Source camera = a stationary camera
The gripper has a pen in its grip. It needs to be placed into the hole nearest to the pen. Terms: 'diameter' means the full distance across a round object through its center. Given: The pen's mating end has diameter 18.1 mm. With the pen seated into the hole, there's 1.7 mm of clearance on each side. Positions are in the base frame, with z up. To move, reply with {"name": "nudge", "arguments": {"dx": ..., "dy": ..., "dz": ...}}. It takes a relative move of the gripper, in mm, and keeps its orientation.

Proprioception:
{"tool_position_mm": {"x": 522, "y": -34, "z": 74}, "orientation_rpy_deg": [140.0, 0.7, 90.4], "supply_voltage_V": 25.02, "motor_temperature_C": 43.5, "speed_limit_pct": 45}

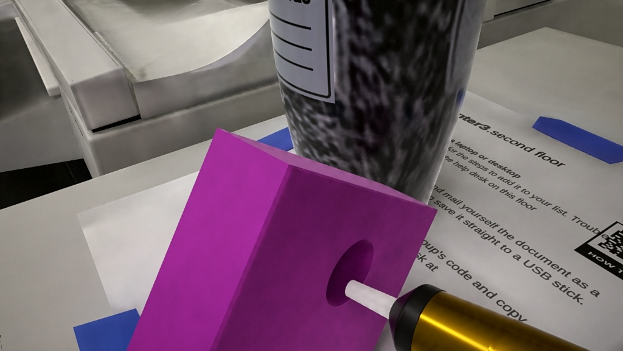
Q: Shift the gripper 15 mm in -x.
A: {"name": "nudge", "arguments": {"dx": -15, "dy": 0, "dz": 0}}
